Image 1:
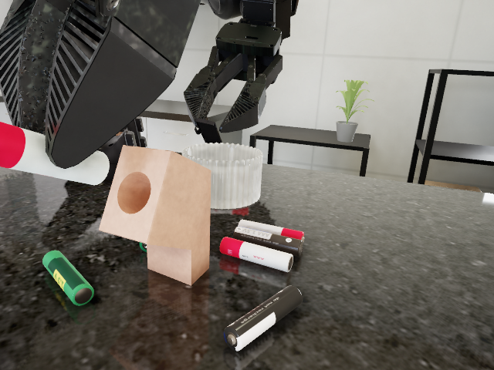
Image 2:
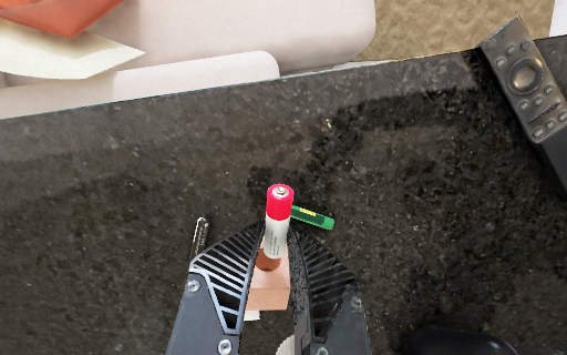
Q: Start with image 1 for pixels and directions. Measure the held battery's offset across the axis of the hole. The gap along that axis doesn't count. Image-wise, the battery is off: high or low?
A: High

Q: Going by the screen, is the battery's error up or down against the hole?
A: The error is up on the screen.

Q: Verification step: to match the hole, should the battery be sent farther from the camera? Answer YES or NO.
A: NO

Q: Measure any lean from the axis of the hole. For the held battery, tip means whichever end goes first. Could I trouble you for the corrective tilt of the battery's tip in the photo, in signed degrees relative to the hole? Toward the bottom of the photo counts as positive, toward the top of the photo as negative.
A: +4°
